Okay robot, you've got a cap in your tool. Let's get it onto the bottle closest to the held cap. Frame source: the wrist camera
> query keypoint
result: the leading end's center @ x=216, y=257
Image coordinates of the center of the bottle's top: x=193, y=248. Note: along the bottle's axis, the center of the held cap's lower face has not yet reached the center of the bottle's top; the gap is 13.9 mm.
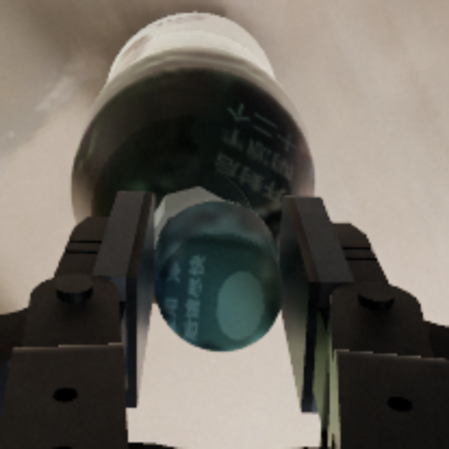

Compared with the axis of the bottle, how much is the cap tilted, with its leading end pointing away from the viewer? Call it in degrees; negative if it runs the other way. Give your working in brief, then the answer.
Leading end at x=216, y=257
10 mm back along its center line: x=218, y=282
If it were straight, that would be at x=218, y=279
The difference has a component of 3.8 px away from the viewer
At about 5.16 px/mm, that's 3.8 / 5.16 = 0.7 mm
Its rear end leans asin(0.7 / 10) = 4° that way, so its leading end points toward the viewer
Answer: -4

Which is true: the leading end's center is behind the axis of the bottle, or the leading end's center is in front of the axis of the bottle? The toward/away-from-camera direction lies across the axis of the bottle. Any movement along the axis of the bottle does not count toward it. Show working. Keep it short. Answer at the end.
Leading end at x=216, y=257, bottle at x=193, y=248
Gap along the axis ≈ 13.9 mm
Pushed straight on, it lands at x=214, y=231
Its miss has a component of 15.3 px toward the viewer
Scale that way ≈ 4.51 px/mm
Offset = 15.3 / 4.51 = 3.4 mm
Answer: in front
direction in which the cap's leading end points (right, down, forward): [0.00, -0.30, 0.95]
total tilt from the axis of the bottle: 4 degrees
